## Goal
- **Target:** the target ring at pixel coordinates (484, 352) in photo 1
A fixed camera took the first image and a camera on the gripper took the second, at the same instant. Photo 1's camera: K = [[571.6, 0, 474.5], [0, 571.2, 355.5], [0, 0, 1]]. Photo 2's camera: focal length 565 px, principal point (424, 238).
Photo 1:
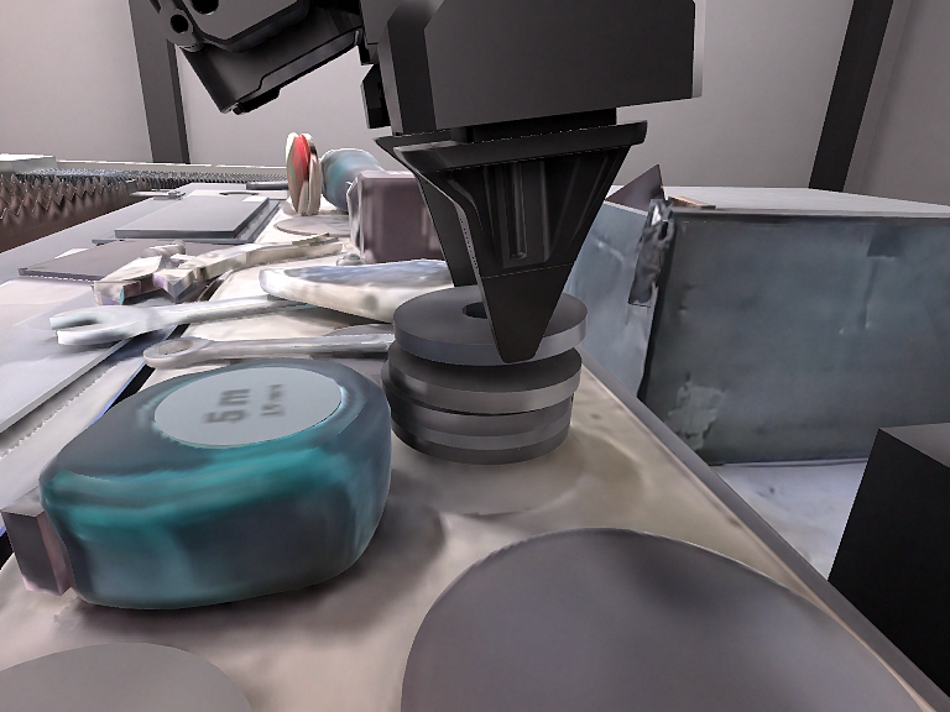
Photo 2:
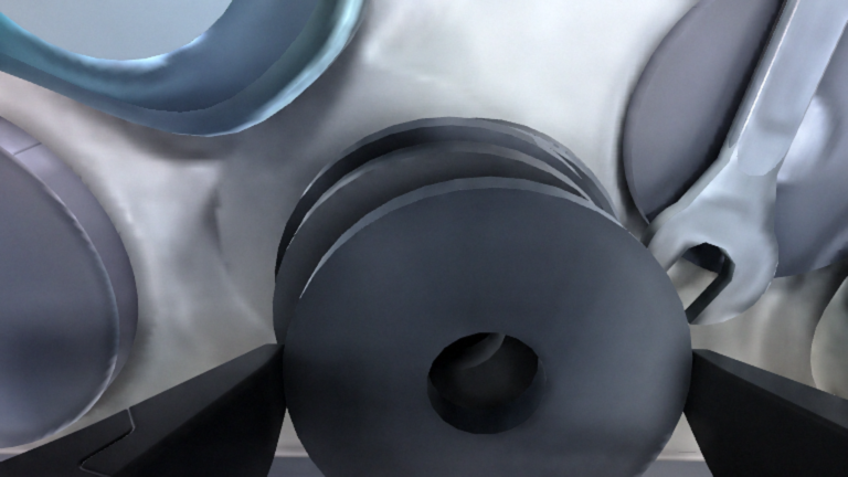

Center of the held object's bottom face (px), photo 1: (490, 328)
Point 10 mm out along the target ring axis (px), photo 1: (486, 327)
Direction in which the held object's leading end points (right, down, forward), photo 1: [0.04, 0.92, 0.38]
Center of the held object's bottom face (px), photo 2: (482, 362)
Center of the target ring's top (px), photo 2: (453, 327)
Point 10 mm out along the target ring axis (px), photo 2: (456, 356)
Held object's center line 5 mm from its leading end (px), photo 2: (484, 377)
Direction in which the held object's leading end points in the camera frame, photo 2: [0.00, -0.33, 0.94]
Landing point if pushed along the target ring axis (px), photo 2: (479, 339)
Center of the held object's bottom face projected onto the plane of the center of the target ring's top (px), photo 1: (489, 346)
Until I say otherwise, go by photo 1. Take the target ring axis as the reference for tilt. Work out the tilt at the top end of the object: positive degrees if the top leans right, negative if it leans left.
-5°
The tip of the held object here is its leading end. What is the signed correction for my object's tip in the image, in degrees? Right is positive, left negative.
-5°
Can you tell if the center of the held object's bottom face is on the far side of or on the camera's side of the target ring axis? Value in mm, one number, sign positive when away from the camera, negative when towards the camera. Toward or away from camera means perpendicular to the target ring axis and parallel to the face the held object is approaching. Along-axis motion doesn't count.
5.9
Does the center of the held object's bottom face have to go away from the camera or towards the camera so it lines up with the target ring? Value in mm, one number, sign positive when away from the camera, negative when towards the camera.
-5.9
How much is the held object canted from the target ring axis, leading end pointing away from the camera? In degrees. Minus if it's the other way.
1
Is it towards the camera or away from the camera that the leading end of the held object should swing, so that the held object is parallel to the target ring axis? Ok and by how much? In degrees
Towards, 1°
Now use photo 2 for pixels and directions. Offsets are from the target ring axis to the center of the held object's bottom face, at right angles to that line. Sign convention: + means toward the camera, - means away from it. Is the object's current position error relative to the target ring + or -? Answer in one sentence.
The error is -.
